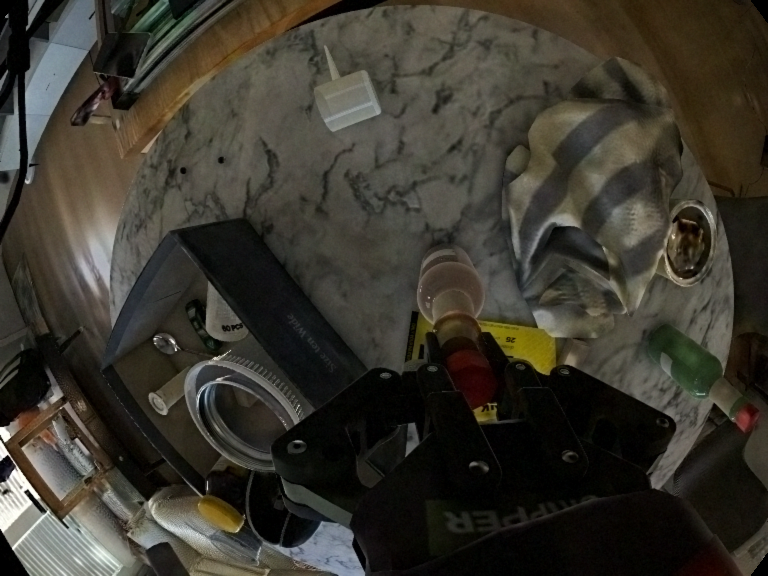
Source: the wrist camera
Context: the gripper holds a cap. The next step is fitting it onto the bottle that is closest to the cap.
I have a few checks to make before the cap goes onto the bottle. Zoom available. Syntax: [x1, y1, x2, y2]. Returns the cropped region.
[420, 330, 520, 430]
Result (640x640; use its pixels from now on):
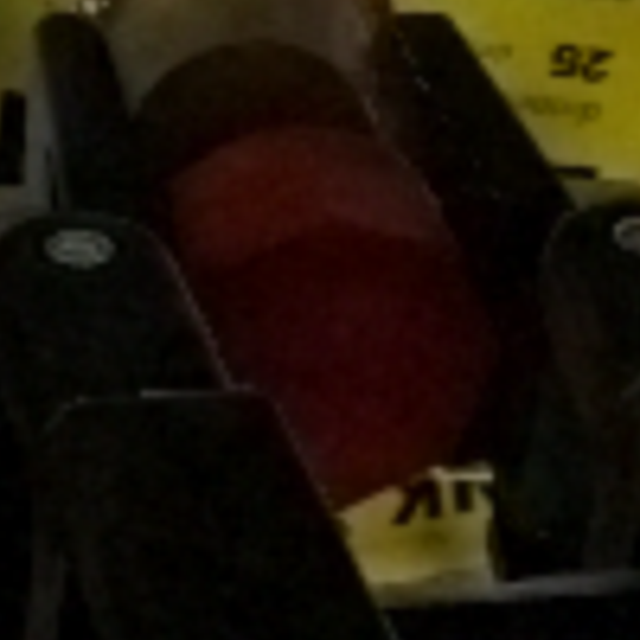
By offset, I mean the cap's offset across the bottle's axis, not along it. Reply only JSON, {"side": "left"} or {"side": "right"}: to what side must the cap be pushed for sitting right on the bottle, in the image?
{"side": "left"}
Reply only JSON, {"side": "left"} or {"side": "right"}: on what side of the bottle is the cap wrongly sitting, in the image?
{"side": "right"}
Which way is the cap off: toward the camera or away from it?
Away from the camera, 9 mm.
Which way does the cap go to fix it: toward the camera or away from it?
Toward the camera, 9 mm.
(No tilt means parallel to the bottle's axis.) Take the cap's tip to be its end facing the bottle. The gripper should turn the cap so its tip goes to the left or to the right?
So the tip goes to the right.
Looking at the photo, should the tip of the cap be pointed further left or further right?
It should be pointed further right.
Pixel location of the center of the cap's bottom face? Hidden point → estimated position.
(289, 269)
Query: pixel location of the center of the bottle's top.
(249, 154)
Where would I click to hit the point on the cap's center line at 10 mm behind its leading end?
(316, 340)
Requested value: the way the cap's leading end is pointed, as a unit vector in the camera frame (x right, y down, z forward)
[0.04, -0.26, 0.97]
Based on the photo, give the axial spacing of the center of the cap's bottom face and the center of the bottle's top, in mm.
2 mm
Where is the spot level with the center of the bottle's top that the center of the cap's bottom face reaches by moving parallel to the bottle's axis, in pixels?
(287, 257)
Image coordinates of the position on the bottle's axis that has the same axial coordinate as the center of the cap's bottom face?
(251, 166)
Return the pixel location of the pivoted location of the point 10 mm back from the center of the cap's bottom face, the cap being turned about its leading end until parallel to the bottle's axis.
(299, 344)
